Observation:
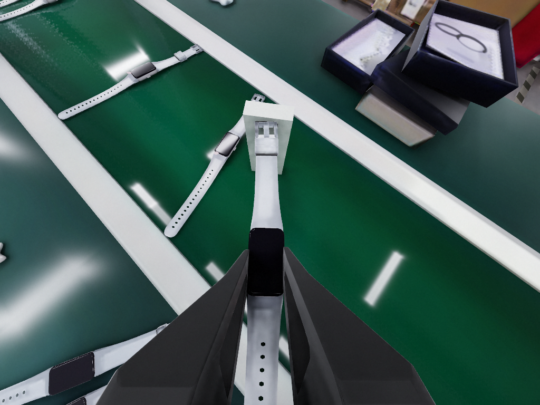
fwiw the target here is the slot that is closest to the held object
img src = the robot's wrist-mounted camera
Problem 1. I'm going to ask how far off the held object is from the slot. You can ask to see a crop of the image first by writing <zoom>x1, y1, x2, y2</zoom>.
<zoom>230, 100, 330, 200</zoom>
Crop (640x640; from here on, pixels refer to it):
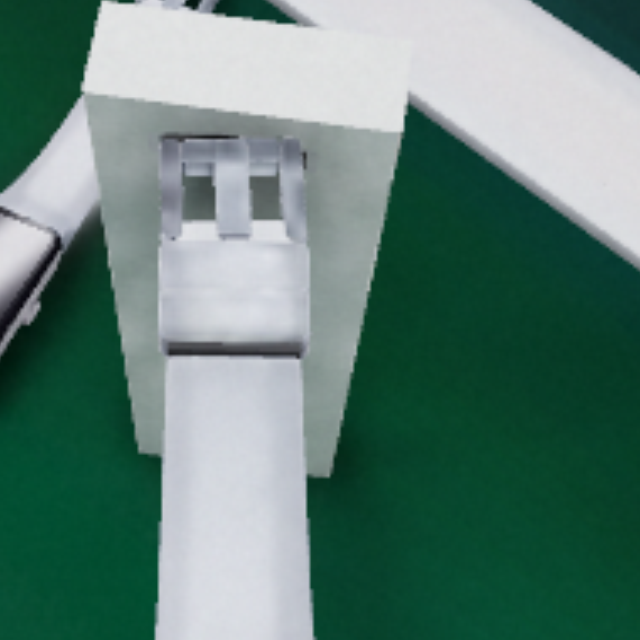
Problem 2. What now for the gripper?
Tilt the held object's rear end 7° left, pivoting on its leading end. Shift the held object 3.6 mm away from the camera. Then guide it straight in.
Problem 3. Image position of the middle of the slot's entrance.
[232, 148]
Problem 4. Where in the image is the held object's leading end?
[231, 139]
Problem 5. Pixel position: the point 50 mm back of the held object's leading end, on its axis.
[227, 446]
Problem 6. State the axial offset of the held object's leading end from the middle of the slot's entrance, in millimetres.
1.9 mm
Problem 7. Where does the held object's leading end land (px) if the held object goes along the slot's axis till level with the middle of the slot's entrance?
[233, 129]
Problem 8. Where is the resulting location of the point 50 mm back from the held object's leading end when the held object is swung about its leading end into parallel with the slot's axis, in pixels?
[179, 445]
